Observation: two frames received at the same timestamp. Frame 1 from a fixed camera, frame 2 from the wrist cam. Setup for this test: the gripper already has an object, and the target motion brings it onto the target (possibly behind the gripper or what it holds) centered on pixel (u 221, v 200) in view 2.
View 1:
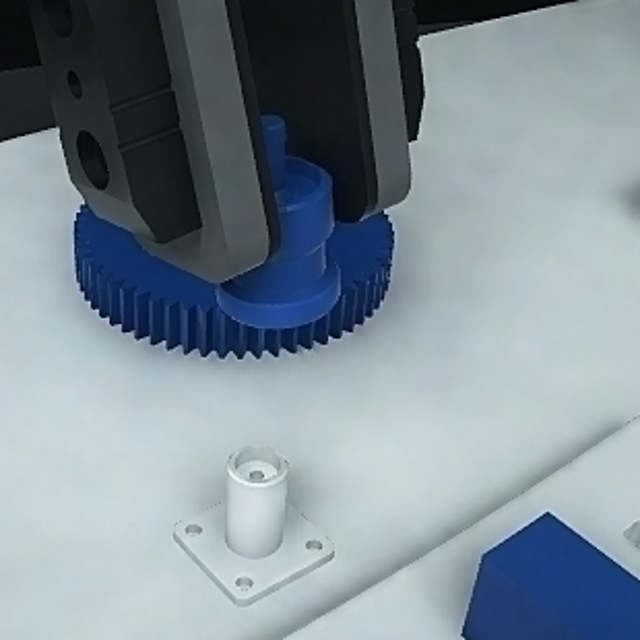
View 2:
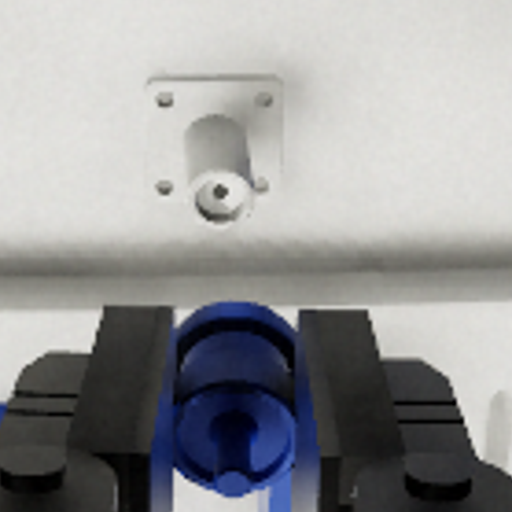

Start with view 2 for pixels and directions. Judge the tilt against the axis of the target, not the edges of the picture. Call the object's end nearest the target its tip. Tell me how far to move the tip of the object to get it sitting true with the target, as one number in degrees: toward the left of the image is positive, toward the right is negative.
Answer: 4°
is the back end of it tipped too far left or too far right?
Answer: left
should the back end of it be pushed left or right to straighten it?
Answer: right
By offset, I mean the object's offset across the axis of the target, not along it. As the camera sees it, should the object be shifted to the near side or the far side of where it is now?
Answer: the near side
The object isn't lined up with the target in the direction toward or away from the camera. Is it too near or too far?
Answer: Too far
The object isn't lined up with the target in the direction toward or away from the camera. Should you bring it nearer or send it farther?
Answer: Nearer
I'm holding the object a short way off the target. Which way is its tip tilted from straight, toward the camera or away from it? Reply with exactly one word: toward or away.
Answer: away
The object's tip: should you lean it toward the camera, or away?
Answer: toward
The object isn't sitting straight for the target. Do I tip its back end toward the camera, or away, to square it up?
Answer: Away
